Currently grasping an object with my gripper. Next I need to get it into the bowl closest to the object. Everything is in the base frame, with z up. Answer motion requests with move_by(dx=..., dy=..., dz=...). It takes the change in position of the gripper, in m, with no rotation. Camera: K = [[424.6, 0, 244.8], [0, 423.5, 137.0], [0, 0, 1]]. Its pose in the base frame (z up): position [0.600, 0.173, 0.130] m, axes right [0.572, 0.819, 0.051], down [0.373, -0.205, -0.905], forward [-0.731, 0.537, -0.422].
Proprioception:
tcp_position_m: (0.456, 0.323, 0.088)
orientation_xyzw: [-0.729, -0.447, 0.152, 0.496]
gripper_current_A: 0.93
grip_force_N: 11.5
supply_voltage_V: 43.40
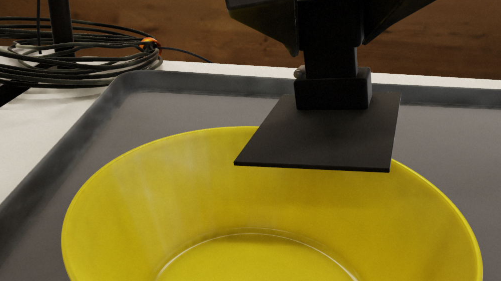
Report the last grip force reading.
11.5 N
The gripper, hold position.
move_by(dx=0.000, dy=0.000, dz=0.000)
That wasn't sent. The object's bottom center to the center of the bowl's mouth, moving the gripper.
move_by(dx=-0.006, dy=-0.024, dz=-0.035)
